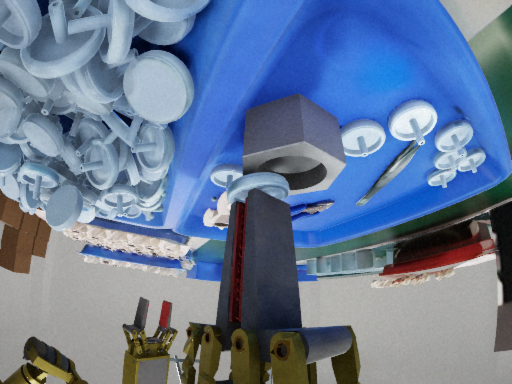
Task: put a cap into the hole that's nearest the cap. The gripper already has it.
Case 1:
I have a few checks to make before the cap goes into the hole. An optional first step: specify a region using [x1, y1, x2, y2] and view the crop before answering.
[150, 60, 350, 260]
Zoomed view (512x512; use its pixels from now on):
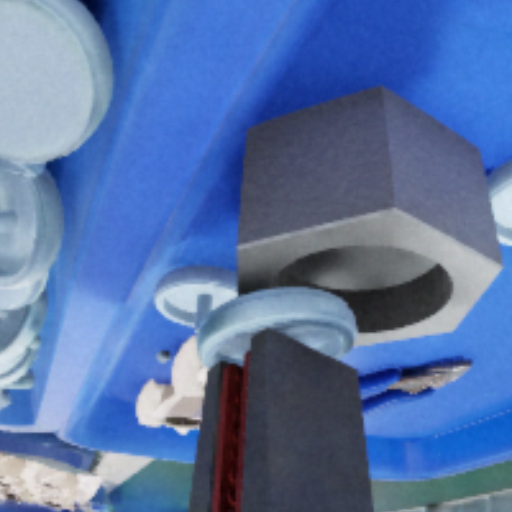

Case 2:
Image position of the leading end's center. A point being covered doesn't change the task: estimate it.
[274, 323]

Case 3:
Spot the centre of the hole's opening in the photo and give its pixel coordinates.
[361, 295]

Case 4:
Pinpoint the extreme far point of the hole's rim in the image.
[355, 333]

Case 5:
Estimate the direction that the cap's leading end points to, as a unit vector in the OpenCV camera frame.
[-0.13, -0.91, 0.39]

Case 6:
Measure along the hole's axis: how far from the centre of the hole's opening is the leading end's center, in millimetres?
5.4 mm

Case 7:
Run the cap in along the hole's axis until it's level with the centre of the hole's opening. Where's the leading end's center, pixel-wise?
[275, 299]

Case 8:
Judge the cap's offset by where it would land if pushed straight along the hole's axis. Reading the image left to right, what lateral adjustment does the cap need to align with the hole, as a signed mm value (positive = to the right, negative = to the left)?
+17.7 mm

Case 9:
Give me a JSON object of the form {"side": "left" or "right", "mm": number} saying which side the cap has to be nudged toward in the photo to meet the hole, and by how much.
{"side": "right", "mm": 17.7}

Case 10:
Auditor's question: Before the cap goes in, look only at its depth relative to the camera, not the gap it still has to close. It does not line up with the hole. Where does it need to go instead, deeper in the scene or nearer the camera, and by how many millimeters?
Nearer the camera, 2.0 mm

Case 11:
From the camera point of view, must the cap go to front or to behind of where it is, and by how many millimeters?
To front, 2.0 mm
